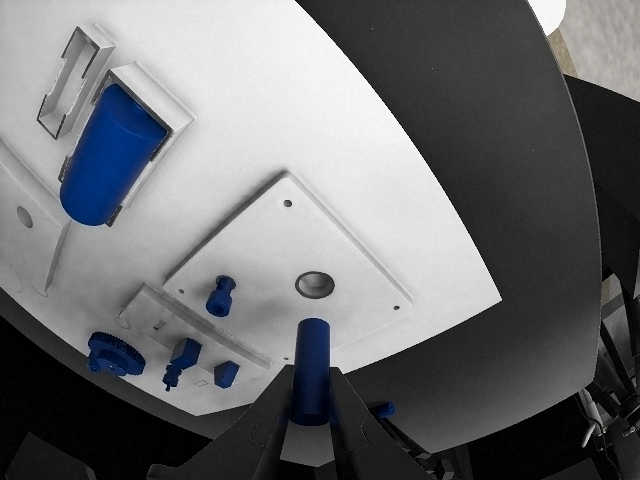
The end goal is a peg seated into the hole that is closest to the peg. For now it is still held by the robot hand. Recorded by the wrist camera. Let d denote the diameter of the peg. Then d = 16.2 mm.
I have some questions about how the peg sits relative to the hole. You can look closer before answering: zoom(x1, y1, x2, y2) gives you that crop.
zoom(200, 180, 420, 400)
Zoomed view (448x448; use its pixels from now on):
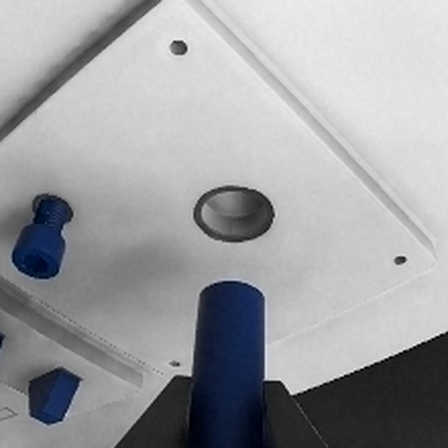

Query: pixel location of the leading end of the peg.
[231, 299]

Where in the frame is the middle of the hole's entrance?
[234, 215]

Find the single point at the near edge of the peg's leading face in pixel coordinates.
[232, 279]

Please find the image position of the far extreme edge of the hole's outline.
[233, 237]

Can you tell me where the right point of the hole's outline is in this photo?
[267, 216]

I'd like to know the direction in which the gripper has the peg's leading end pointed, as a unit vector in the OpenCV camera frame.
[0.03, -0.61, 0.79]

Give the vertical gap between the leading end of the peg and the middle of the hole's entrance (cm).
2.17 cm

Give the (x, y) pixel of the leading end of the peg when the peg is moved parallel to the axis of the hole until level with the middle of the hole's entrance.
[234, 234]

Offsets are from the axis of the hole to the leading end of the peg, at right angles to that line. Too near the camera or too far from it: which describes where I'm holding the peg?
Too far from it.

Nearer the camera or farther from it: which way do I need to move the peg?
Nearer the camera.
